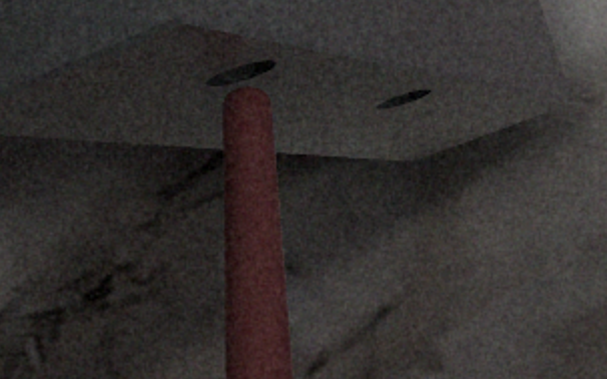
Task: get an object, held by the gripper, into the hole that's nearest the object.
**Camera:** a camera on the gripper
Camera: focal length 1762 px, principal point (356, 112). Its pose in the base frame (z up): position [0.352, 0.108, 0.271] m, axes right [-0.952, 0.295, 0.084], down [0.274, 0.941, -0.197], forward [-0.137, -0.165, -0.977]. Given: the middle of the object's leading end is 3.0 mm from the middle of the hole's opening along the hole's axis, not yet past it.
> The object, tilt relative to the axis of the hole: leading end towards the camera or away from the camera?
Away
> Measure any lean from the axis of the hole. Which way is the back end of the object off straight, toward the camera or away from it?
Toward the camera, by 22°.
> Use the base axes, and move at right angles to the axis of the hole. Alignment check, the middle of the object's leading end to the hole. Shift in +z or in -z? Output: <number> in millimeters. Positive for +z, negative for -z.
-3.4
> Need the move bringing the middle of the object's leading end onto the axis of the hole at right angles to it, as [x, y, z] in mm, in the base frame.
[-0.4, 0.0, -3.4]
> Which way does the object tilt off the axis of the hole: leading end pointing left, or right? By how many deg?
Right, 12°
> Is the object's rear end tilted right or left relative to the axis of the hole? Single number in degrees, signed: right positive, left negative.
-12
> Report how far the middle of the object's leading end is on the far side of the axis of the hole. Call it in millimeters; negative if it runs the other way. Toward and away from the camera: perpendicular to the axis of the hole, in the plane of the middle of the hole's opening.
-3.4
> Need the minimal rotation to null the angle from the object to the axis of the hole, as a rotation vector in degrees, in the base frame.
[-21, 0, 14]
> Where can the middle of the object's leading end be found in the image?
(246, 95)
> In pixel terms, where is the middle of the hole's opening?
(241, 73)
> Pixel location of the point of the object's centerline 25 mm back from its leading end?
(257, 331)
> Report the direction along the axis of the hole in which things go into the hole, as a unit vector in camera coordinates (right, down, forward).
[-0.30, -0.94, 0.16]
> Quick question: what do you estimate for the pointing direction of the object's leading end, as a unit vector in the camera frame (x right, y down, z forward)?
[-0.07, -0.85, 0.53]
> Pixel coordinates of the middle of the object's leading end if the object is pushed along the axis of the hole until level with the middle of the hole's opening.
(238, 67)
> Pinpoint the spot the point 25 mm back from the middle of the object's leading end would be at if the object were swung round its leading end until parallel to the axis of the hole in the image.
(322, 344)
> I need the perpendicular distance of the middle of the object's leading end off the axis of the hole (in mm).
3.4 mm
